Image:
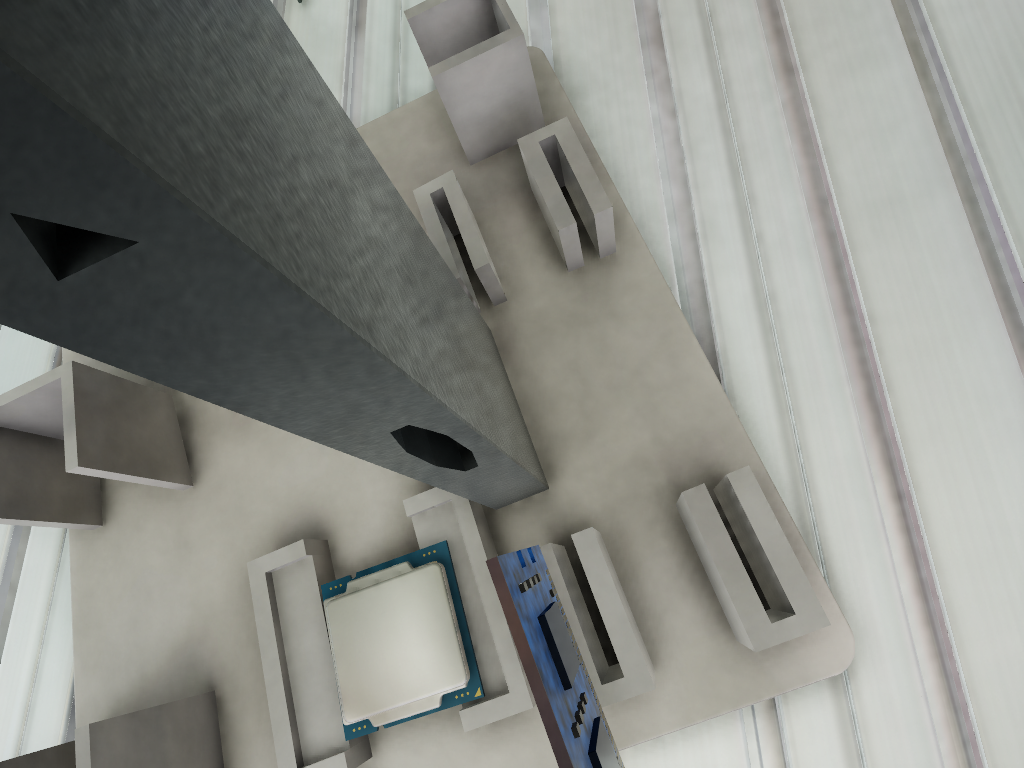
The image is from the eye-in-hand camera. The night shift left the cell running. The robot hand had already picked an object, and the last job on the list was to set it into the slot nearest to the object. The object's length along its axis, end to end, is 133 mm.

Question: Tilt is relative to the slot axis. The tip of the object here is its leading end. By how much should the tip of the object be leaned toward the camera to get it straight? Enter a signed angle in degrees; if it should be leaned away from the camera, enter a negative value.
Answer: -4°
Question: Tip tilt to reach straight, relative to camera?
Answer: 4° away from the camera.
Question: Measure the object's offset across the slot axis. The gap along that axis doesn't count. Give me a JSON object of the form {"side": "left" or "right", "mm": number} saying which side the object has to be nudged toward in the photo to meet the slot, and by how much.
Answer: {"side": "left", "mm": 6.1}
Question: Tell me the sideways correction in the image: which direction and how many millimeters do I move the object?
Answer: Left, 6.1 mm
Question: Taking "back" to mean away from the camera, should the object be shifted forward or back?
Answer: back
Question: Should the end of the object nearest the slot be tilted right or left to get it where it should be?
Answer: right
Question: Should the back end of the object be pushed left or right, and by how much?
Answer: Left, 2°
